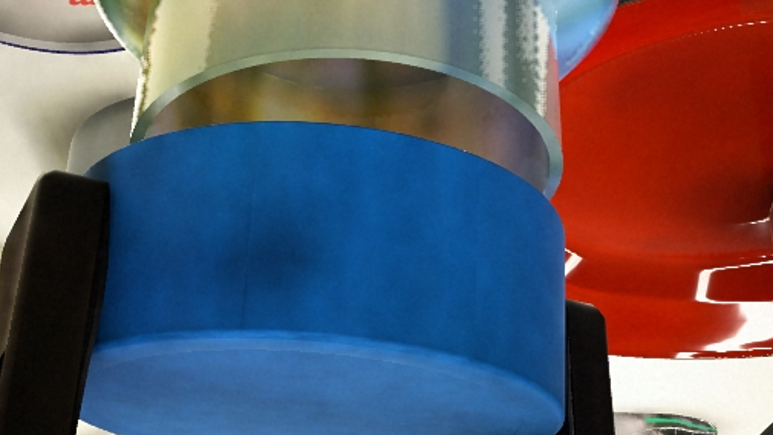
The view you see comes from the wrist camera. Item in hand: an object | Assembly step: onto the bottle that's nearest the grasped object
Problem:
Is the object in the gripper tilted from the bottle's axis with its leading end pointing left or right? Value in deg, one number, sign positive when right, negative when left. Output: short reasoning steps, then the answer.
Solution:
Leading end at (317, 237)
20 mm back along its center line: (305, 396)
If it were straight, that would be at (309, 393)
The difference has a component of 3.7 px left
At about 8.68 px/mm, that's 3.7 / 8.68 = 0.4 mm
Its rear end leans asin(0.4 / 20) = 1° that way, so its leading end points right
Final answer: 1
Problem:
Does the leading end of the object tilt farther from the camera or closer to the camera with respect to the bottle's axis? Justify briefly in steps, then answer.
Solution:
If it were straight, the object would be seen about 64° from end-on
It's seen about 67° from end-on
Its rear end leans 67 - 64 = 3° farther from the camera, so its leading end points closer to the camera
Final answer: Closer
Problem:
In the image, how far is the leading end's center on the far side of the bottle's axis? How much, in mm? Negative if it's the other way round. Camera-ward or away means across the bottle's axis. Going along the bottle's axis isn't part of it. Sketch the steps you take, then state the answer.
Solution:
Leading end at (317, 237), bottle at (345, 174)
Gap along the axis ≈ 6.6 mm
Pushed straight on, it lands at (319, 189)
Its miss has a component of 16.0 px farther from the camera
Scale that way ≈ 3.92 px/mm
Offset = 16.0 / 3.92 = 4.1 mm
Final answer: 4.1
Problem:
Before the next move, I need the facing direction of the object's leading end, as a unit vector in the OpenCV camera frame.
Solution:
[0.06, -0.92, 0.39]
